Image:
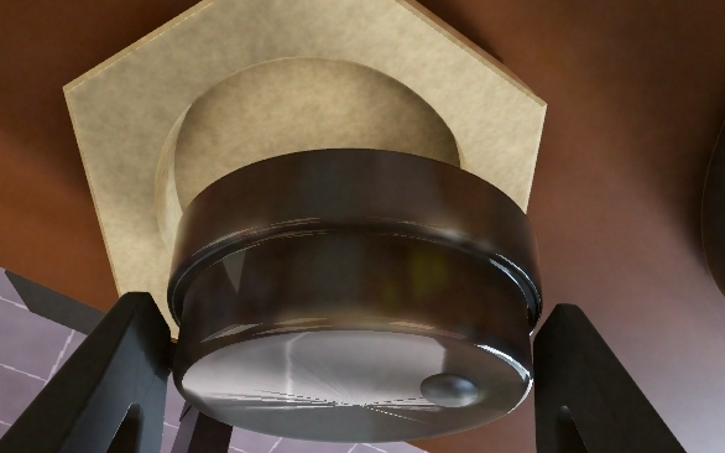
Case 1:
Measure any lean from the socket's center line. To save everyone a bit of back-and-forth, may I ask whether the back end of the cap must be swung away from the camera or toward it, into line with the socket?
Toward
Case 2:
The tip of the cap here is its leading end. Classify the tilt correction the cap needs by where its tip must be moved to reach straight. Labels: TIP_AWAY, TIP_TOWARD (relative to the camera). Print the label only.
TIP_AWAY
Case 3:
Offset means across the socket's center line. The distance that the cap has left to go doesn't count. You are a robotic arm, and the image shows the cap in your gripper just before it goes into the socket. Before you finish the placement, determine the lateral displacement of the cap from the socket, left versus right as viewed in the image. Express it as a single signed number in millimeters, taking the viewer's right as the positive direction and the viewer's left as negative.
+8.0 mm
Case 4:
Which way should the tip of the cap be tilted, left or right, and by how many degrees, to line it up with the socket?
Left, 2 degrees
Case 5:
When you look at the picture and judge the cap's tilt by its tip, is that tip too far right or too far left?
The tip is too far right.
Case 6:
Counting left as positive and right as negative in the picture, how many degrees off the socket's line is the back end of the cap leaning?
2°
